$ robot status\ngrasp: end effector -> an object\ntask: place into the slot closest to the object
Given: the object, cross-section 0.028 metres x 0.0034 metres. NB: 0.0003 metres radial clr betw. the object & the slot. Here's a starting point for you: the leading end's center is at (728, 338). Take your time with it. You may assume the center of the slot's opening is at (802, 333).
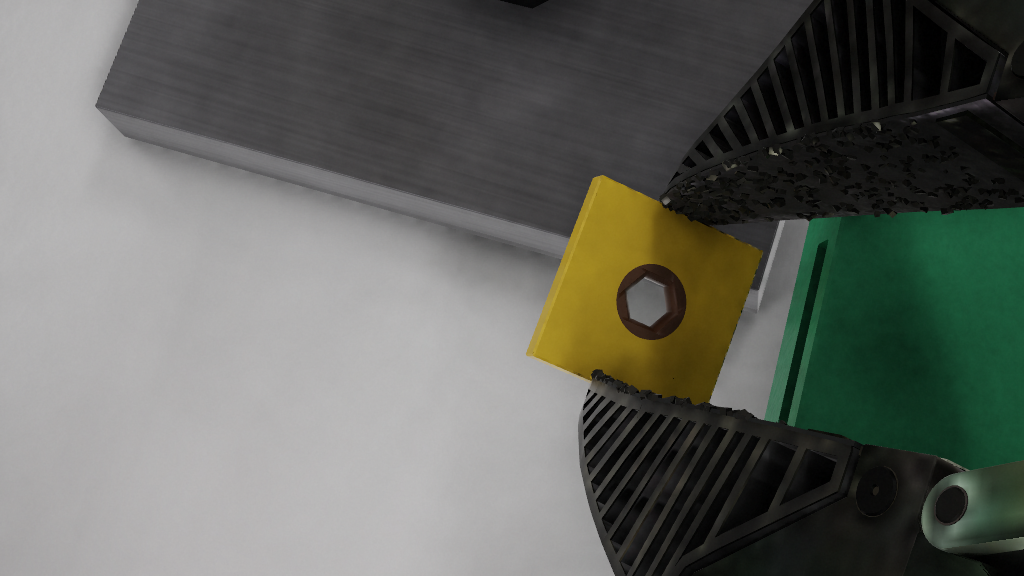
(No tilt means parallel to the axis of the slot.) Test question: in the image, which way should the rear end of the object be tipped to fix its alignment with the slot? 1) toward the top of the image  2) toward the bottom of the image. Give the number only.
2
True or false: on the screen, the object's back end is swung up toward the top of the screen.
True
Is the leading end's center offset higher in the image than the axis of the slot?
No
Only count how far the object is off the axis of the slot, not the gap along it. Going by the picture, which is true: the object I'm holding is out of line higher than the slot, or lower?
lower
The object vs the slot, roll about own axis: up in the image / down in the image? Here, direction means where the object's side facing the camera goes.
Down
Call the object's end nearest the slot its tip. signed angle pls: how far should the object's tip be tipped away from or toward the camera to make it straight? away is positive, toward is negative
-8°
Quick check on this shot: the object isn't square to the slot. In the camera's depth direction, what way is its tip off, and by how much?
Away from the camera, 8°
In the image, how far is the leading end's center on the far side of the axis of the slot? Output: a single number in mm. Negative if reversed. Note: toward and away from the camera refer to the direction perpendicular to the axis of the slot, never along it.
5.5
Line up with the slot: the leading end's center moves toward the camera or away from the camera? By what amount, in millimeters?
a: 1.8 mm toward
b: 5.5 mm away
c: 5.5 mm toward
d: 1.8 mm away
c
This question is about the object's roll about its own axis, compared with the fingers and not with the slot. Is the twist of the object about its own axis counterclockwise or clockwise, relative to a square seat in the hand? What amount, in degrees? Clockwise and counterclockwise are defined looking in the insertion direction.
Clockwise, 1 deg
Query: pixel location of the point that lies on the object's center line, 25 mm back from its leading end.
(581, 272)
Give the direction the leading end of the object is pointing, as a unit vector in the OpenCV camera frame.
[0.88, 0.39, 0.28]
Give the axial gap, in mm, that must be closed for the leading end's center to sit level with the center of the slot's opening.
8.8 mm
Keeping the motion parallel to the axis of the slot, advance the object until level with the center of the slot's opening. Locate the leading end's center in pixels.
(783, 355)
